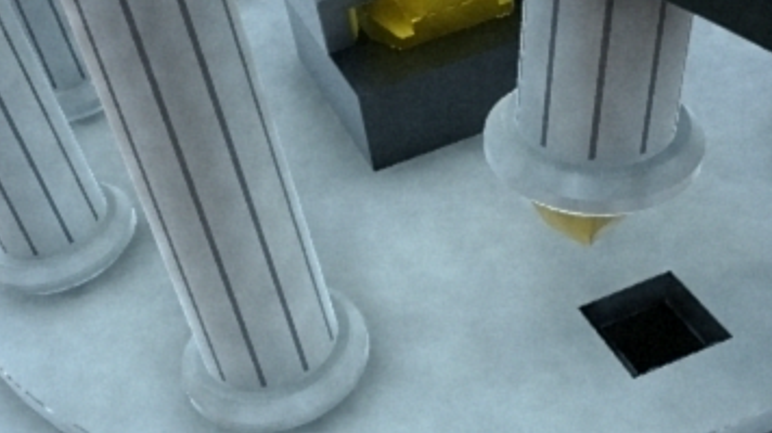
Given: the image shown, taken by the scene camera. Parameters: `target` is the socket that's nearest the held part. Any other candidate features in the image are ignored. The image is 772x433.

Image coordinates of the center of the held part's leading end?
x=582, y=224
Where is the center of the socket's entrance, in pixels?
x=652, y=321
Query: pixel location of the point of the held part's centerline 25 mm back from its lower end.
x=601, y=62
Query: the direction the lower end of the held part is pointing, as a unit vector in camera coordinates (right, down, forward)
[0.05, 0.73, 0.68]
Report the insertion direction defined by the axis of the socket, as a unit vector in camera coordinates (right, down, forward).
[0.17, 0.72, 0.67]
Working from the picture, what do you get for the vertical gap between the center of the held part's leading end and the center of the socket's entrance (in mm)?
14.8 mm
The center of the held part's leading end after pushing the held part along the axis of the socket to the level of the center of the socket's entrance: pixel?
x=585, y=301
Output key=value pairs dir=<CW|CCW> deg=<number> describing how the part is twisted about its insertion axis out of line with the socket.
dir=CCW deg=23
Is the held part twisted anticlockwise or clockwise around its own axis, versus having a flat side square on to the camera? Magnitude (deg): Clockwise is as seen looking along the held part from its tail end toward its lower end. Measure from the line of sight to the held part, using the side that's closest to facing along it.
Clockwise, 34°
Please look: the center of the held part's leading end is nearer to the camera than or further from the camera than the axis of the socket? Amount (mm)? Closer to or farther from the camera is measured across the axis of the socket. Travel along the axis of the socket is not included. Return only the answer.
Further, 4.0 mm
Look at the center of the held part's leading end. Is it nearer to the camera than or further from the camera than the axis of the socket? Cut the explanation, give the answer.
Further
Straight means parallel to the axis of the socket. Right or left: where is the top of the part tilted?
right
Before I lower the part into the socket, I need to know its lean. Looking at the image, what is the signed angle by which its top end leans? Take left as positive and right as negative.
-7°
